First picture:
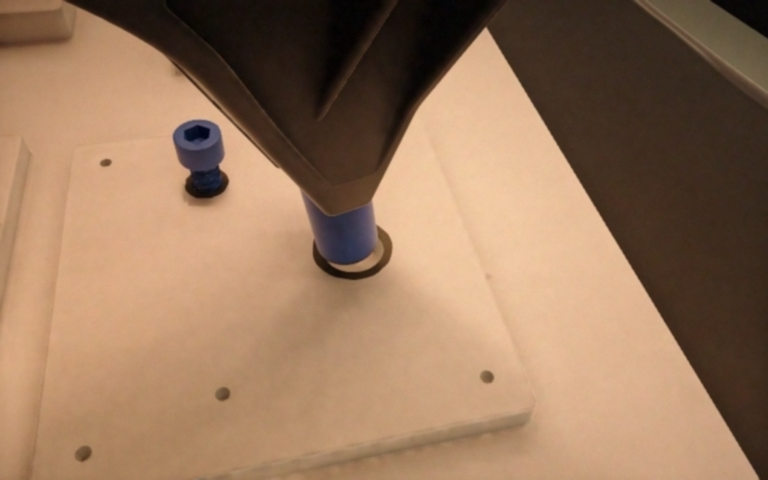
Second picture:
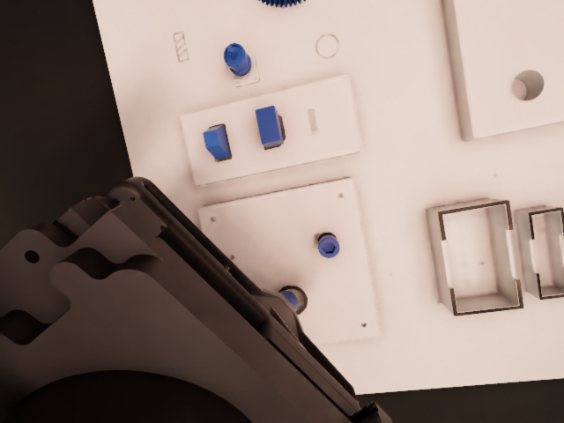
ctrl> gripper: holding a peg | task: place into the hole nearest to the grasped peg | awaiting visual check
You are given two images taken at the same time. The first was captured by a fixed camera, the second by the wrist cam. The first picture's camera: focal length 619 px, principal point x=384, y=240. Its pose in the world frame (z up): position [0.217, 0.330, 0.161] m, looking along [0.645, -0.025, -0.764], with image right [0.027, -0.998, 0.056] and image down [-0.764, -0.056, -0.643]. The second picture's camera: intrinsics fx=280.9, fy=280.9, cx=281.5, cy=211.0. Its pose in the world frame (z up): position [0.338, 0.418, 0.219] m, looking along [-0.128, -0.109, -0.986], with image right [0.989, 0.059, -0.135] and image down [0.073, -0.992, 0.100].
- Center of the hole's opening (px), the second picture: x=292, y=300
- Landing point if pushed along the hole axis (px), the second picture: x=287, y=298
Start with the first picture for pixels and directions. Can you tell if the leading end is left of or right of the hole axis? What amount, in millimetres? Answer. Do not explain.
Left, 1.5 mm
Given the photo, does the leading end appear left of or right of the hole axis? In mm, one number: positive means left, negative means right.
1.5
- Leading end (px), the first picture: x=347, y=239
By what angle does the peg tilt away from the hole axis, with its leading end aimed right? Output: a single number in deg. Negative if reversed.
8
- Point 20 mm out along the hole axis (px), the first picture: x=354, y=196
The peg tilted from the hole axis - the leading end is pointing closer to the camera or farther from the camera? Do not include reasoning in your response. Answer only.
Farther
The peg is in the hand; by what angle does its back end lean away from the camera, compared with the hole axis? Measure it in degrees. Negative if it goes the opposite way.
-6
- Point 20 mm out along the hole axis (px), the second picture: x=288, y=313
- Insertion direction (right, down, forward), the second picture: [0.13, -0.10, 0.99]
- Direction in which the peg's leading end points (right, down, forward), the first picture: [0.08, 0.56, 0.83]
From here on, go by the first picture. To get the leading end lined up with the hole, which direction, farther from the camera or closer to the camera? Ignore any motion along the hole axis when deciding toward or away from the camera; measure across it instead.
Farther
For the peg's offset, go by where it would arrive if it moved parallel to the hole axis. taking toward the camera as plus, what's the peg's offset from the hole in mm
+3.2 mm
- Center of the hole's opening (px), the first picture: x=352, y=247
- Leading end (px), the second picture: x=286, y=302
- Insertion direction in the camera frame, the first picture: [-0.06, 0.64, 0.76]
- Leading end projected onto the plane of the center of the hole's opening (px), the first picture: x=347, y=256
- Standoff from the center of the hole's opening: 6.9 mm
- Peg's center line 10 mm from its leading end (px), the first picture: x=342, y=217
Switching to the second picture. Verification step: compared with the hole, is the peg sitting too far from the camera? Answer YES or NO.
NO
